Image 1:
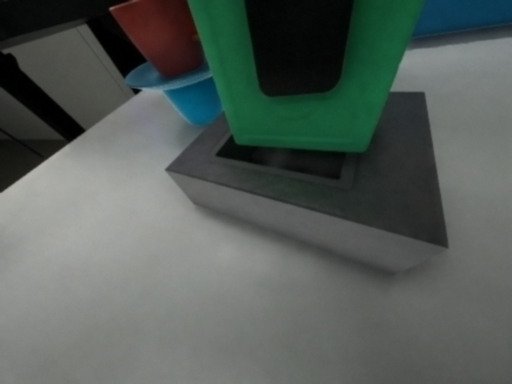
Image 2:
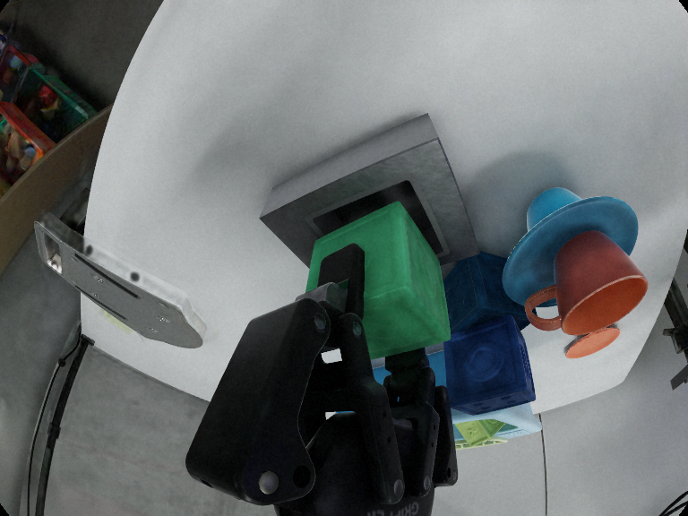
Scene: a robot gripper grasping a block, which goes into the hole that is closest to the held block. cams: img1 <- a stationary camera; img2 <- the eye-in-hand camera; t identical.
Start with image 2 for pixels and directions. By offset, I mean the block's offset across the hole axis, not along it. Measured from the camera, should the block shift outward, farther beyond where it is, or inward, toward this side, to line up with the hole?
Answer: Inward
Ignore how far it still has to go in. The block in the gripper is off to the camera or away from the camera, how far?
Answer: Away from the camera, 9 mm.
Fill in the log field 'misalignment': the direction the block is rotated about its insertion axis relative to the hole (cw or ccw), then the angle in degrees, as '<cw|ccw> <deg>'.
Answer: ccw 4
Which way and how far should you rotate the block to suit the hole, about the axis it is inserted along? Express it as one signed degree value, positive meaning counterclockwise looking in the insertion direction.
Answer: -4°
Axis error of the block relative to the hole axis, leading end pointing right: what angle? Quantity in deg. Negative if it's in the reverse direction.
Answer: -1
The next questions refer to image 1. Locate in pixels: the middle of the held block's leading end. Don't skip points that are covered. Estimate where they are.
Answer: [303, 115]
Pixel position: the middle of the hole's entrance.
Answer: [289, 127]
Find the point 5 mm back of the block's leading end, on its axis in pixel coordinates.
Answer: [304, 105]
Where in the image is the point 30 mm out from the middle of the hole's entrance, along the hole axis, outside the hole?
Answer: [287, 53]
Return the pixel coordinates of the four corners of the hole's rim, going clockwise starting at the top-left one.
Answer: [261, 99], [360, 101], [342, 181], [213, 155]
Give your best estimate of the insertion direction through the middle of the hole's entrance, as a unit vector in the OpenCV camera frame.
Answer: [0.18, 0.61, 0.78]
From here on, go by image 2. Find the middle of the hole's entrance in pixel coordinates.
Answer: [381, 236]
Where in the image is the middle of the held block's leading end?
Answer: [379, 250]
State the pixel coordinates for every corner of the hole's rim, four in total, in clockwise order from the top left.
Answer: [310, 219], [409, 179], [444, 252], [360, 277]
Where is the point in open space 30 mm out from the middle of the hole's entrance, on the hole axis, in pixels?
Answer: [381, 278]
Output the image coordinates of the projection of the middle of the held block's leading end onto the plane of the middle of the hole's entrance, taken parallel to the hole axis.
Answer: [379, 247]
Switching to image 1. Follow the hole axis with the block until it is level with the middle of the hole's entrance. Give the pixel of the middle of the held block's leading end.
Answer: [303, 120]
